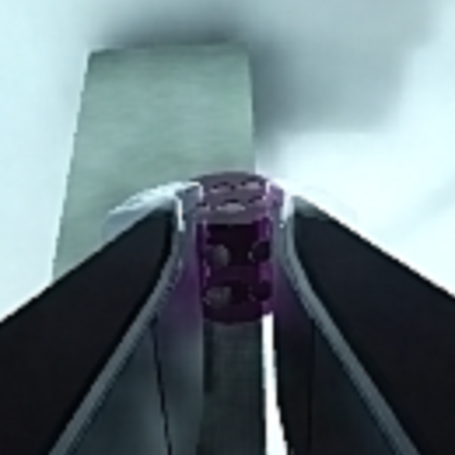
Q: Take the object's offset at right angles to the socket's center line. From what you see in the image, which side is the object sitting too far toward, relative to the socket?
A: The right

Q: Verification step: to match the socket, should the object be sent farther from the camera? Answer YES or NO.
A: NO

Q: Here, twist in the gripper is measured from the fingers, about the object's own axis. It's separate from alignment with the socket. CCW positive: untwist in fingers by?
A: -10°

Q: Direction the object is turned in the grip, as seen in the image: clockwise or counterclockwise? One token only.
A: counterclockwise

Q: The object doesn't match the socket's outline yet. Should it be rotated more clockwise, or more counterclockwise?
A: It should be rotated more clockwise.

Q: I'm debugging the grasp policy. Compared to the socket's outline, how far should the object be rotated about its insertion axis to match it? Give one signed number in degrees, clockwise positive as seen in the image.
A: 11°

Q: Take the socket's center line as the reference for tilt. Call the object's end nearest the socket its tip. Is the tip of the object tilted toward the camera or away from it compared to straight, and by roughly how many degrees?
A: Toward the camera, 14°

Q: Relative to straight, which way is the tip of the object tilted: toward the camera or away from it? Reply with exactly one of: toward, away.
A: toward

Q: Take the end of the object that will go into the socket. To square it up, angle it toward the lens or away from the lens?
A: Away from the lens
